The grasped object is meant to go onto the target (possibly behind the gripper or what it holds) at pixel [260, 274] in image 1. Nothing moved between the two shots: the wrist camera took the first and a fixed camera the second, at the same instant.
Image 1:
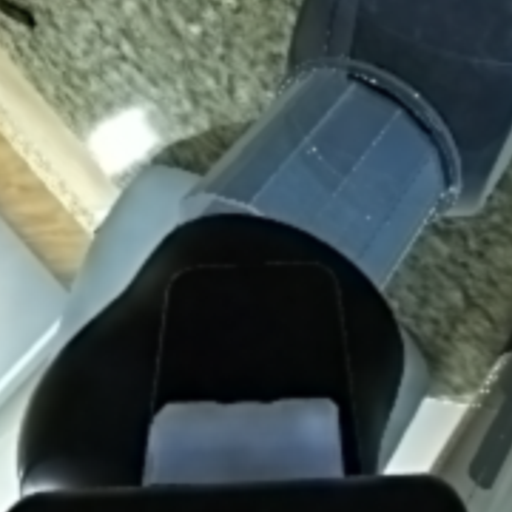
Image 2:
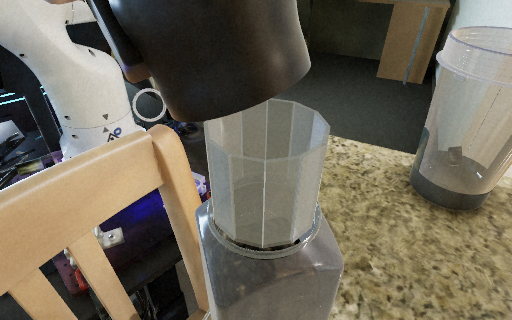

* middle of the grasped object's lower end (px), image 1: (268, 328)
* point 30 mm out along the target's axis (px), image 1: (155, 407)
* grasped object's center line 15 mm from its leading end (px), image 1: (231, 396)
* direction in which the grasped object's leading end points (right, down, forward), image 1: [0.37, -0.45, 0.81]
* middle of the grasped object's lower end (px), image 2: (238, 85)
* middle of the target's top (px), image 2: (266, 124)
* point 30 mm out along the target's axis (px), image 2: (269, 24)
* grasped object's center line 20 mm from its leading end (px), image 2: (214, 20)
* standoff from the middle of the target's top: 1.06 cm
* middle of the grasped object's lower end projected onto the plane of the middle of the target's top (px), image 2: (239, 115)
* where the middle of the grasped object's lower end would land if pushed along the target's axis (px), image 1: (302, 281)
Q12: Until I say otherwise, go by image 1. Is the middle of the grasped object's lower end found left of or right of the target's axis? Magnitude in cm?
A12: right, 0.67 cm
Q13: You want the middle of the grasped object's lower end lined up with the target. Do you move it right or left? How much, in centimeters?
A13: left, 0.67 cm
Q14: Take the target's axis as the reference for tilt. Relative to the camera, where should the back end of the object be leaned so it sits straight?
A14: Away from the camera
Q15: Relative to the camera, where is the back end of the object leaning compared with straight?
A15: Toward the camera
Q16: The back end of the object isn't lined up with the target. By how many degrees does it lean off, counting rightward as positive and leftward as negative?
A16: +6°
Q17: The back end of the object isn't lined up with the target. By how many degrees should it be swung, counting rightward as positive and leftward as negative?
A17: -6°
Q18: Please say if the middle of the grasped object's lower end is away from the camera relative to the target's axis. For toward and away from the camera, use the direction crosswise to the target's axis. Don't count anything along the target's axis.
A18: no
